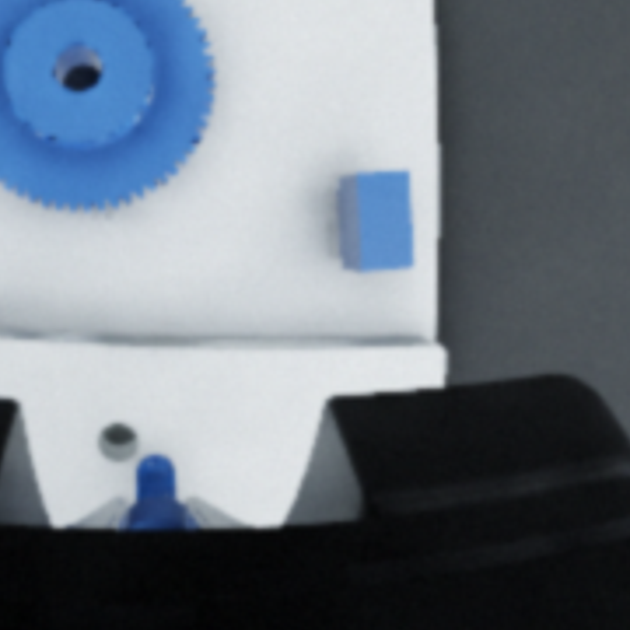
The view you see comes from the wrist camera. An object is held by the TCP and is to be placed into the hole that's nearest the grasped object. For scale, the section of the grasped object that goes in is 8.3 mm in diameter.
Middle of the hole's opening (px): (118, 442)
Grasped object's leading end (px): (155, 468)
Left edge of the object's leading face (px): (136, 468)
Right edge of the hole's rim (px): (138, 442)
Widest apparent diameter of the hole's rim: 41 px
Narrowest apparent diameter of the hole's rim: 37 px
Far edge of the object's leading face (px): (155, 483)
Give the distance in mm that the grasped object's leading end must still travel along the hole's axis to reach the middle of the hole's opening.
Unclear at this size: roughly 0 to 5 mm. A closer look would settle it.
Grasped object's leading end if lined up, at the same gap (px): (117, 445)
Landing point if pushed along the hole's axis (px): (155, 465)
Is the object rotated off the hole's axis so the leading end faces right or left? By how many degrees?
0°
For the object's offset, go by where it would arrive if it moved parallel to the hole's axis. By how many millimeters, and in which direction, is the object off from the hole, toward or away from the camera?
5.5 mm away from the camera
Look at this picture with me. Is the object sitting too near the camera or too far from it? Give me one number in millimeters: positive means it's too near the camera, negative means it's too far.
-5.5 mm
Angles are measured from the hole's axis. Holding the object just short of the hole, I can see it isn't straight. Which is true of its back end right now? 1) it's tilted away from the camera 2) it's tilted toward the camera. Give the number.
1
